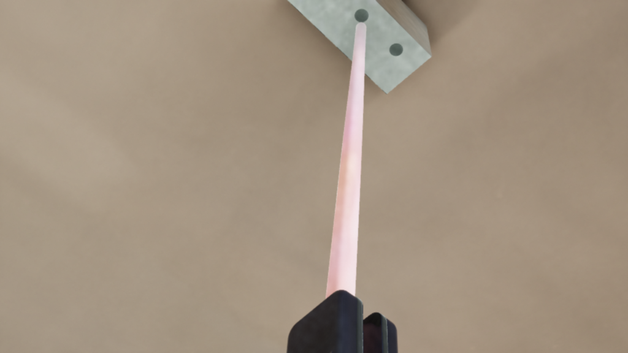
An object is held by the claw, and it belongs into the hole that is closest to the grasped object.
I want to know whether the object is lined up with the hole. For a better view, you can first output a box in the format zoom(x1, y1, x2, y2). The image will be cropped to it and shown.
zoom(310, 0, 410, 100)
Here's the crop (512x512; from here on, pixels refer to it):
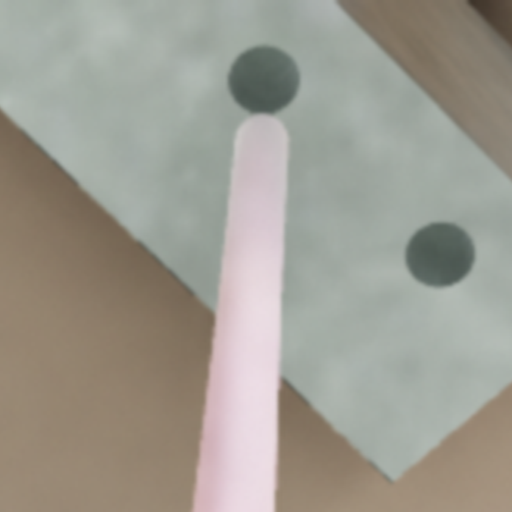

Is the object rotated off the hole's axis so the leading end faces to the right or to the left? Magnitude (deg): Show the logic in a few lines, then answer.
Leading end at (262, 131)
50 mm back along its center line: (243, 388)
If it were straight, that would be at (258, 373)
The difference has a component of 15.1 px to the left
At about 12.51 px/mm, that's 15.1 / 12.51 = 1.2 mm
Its tail end leans asin(1.2 / 50) = 1° that way, so its leading end points to the right
So: Right, 1 deg

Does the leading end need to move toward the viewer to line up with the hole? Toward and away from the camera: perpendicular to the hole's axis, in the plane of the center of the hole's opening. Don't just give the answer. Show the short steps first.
Leading end at (262, 131), hole at (263, 80)
Gap along the axis ≈ 24.2 mm
Pushed straight in, it lands at (264, 35)
Its miss has a component of 44.5 px toward the viewer
Scale that way ≈ 9.9 px/mm
Offset = 44.5 / 9.9 = 4.5 mm
So: No

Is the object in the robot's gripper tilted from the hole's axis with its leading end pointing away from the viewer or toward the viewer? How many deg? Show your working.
Leading end at (262, 131)
50 mm back along its center line: (243, 388)
If it were straight, that would be at (258, 373)
The difference has a component of 14.9 px away from the viewer
At about 11.43 px/mm, that's 14.9 / 11.43 = 1.3 mm
Its tail end leans asin(1.3 / 50) = 1° that way, so its leading end points toward the viewer
So: Toward, 1 deg
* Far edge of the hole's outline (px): (263, 114)
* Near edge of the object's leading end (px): (263, 108)
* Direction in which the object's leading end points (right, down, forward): [0.09, -0.58, 0.81]
